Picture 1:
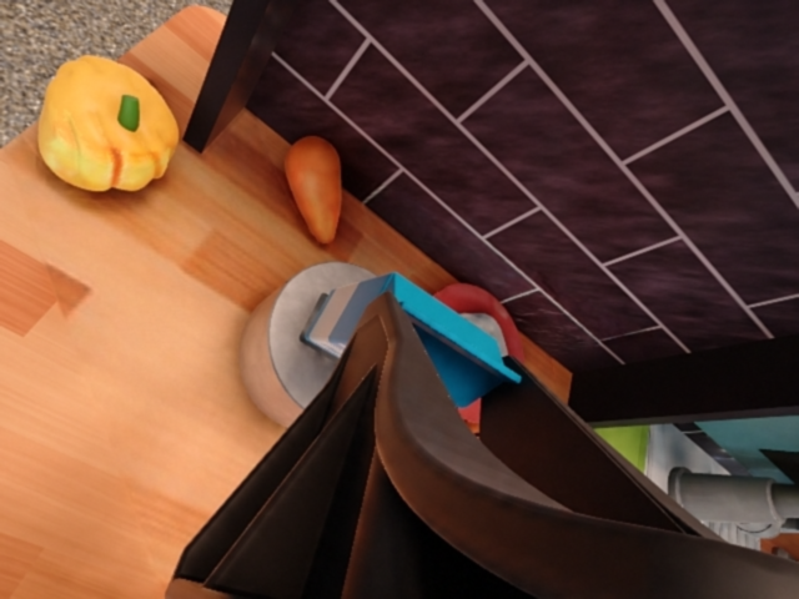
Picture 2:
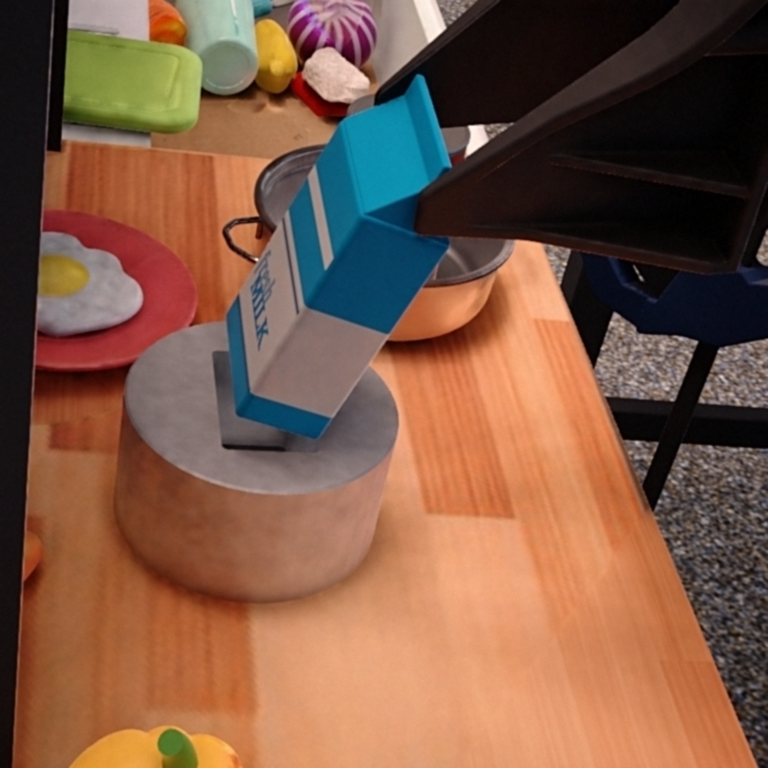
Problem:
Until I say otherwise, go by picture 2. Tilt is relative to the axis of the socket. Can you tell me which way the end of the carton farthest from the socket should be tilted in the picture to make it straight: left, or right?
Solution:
Left

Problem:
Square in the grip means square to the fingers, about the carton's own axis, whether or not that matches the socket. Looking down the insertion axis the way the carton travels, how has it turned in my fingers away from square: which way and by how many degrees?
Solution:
Clockwise, 5.4 degrees

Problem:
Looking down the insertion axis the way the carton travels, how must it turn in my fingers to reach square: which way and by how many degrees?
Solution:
Counterclockwise, 5.4 degrees

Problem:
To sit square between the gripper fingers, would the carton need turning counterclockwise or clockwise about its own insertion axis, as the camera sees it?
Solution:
Counterclockwise
